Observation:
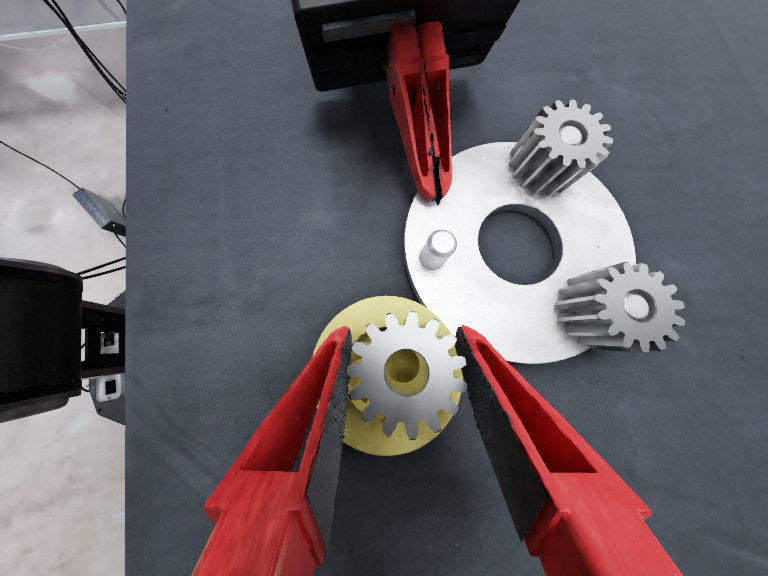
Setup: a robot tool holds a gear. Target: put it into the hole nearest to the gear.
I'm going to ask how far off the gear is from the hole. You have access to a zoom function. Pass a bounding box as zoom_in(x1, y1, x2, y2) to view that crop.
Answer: zoom_in(290, 280, 500, 490)
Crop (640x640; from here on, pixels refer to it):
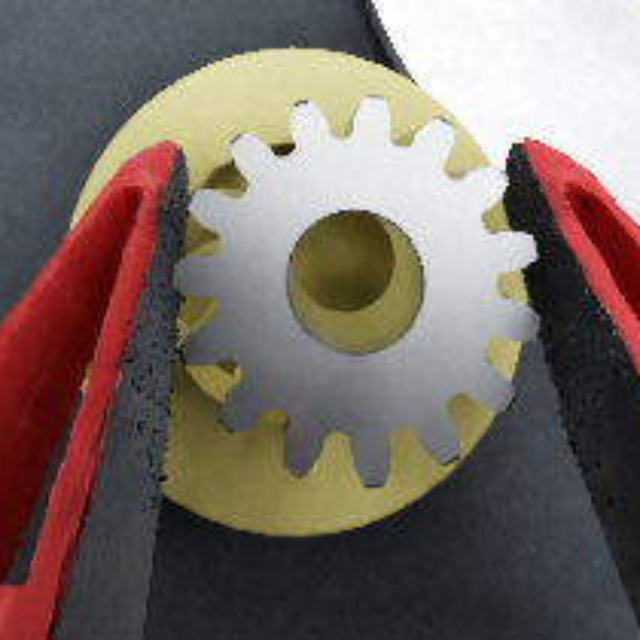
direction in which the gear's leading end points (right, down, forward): [0.02, 0.21, 0.98]
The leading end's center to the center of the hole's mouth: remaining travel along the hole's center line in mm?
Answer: Can't tell exactly when looking along the axis: roughly 7 to 20 mm. A look from the side would settle it.
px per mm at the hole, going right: 6.3
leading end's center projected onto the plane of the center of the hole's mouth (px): [337, 250]
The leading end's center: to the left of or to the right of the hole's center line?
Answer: right
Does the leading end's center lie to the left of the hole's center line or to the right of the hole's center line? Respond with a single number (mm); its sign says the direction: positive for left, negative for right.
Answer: -6.7
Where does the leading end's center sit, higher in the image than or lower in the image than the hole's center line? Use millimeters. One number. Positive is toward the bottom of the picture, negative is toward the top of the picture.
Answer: -4.3
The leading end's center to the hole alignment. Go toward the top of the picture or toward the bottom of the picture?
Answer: down
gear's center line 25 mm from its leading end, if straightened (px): [364, 286]
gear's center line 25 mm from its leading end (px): [354, 280]
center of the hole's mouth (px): [295, 278]
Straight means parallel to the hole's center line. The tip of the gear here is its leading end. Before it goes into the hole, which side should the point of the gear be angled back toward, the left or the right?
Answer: It should be angled back toward the left.
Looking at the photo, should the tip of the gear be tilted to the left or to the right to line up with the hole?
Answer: To the left.
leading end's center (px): [343, 257]
